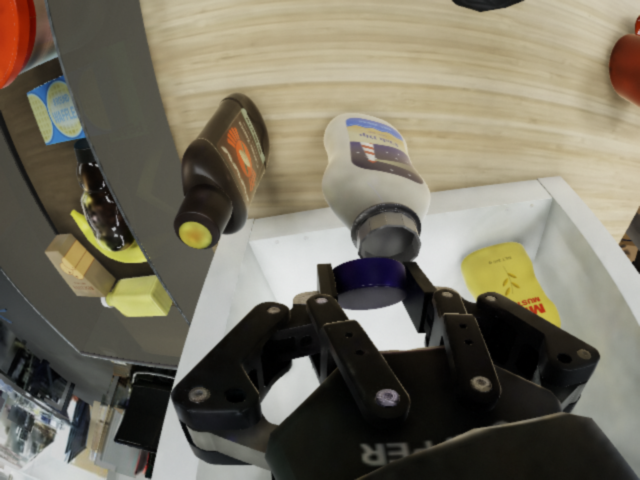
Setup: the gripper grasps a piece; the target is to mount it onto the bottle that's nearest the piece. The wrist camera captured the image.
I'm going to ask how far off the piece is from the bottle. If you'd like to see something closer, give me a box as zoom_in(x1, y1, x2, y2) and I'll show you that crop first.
zoom_in(280, 160, 450, 330)
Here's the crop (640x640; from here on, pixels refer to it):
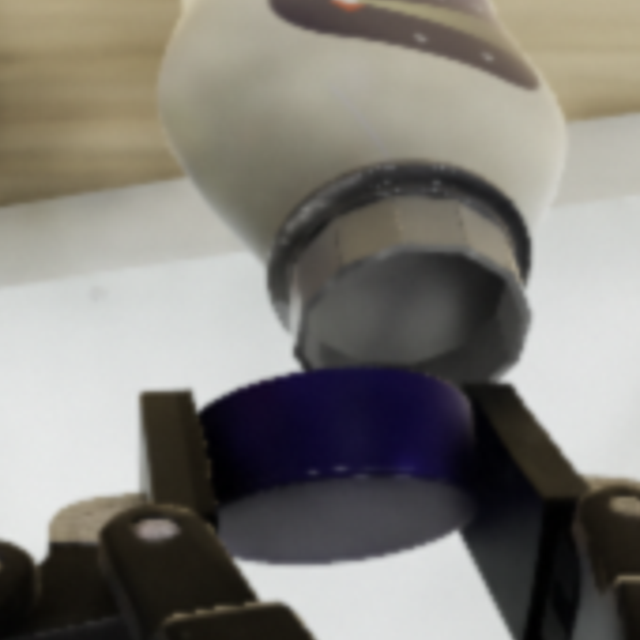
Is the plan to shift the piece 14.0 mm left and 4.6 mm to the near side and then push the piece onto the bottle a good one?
Not yet. That move goes the wrong way. Swing the piece's back end 19.7 degrees to the near side, pivoting on its leading end. Move the piece 14.0 mm right and 4.6 mm to the near side. Then slide it straight on.
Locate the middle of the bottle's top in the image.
(414, 337)
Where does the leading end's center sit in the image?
(327, 428)
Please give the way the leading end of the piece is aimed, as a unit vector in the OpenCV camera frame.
[-0.03, -0.87, 0.48]
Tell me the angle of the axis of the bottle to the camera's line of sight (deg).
44.3
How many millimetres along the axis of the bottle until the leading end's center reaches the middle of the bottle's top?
10.5 mm
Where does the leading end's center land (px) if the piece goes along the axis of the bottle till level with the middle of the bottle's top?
(321, 375)
